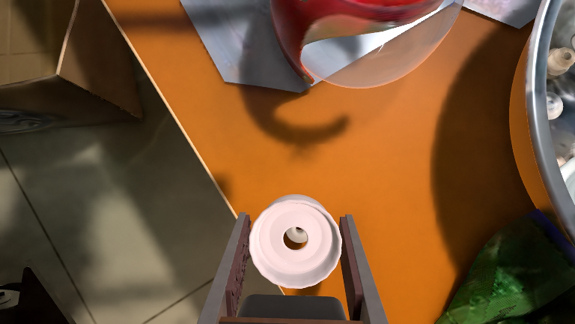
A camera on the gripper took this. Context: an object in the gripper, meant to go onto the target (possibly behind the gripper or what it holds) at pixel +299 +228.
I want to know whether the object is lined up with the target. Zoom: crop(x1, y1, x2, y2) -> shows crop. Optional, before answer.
crop(230, 160, 350, 280)
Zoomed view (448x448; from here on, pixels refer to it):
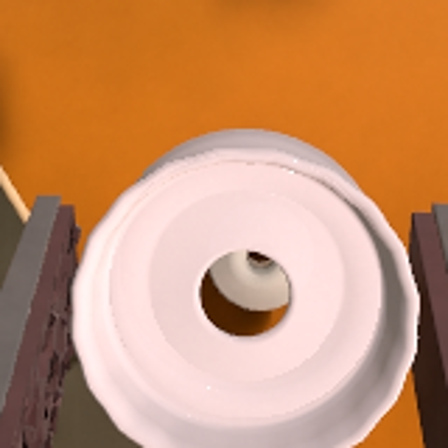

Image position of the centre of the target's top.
(260, 255)

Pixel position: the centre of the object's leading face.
(245, 260)

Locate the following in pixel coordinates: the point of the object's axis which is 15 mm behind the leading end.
(244, 297)

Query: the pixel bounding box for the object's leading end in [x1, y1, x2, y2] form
[110, 128, 381, 389]

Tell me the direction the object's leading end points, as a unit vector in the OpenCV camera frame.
[0.04, -0.14, 0.99]

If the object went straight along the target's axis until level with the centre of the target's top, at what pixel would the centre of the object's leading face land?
(246, 256)

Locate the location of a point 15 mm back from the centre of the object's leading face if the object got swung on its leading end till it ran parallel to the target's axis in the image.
(244, 273)

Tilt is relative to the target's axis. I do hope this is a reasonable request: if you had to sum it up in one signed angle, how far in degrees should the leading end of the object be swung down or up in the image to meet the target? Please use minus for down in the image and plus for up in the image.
-13°

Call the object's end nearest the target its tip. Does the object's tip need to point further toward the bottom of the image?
Yes
